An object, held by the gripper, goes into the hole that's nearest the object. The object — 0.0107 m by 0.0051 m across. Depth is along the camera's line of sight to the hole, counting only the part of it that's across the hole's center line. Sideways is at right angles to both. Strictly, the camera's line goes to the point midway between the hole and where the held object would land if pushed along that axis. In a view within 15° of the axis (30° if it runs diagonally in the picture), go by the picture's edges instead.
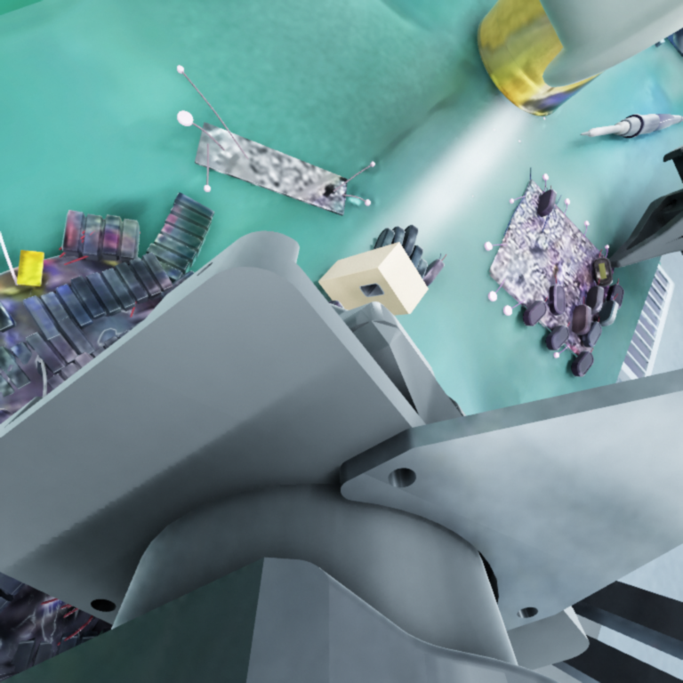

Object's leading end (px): [337, 303]
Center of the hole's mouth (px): [371, 290]
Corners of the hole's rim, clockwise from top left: [359, 286], [377, 283], [384, 294], [366, 296]
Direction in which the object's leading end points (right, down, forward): [0.56, -0.72, 0.42]
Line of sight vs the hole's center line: 56°
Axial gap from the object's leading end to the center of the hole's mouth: 17.6 mm
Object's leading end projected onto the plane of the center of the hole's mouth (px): [361, 275]
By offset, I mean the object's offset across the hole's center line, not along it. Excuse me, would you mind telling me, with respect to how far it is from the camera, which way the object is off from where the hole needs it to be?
Too near the camera
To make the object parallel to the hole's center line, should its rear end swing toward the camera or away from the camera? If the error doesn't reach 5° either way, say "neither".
neither
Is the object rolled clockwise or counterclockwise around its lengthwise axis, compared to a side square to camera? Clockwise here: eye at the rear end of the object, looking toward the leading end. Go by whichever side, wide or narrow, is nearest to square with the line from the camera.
Clockwise
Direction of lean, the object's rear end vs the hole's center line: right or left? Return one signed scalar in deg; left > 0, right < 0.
-1
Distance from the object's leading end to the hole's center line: 7.9 mm
